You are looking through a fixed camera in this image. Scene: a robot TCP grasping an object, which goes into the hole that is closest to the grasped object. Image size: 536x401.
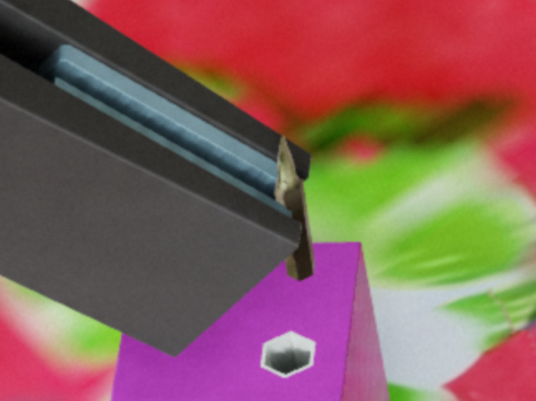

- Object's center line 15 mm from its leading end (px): (289, 194)
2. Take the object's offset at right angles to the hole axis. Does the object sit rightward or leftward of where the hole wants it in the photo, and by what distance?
Rightward, 4.1 mm
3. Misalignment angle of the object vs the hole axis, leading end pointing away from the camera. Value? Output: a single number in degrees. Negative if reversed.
0
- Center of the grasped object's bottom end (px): (301, 270)
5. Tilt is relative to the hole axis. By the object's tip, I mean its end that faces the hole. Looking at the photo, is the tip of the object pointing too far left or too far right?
It's pointing too far left.
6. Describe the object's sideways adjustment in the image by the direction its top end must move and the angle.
Left, 2°
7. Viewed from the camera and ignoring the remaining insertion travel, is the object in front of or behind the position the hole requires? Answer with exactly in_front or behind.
in_front
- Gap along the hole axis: 17.3 mm
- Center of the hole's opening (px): (288, 354)
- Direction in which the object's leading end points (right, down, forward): [0.08, 0.70, 0.71]
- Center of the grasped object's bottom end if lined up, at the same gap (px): (270, 271)
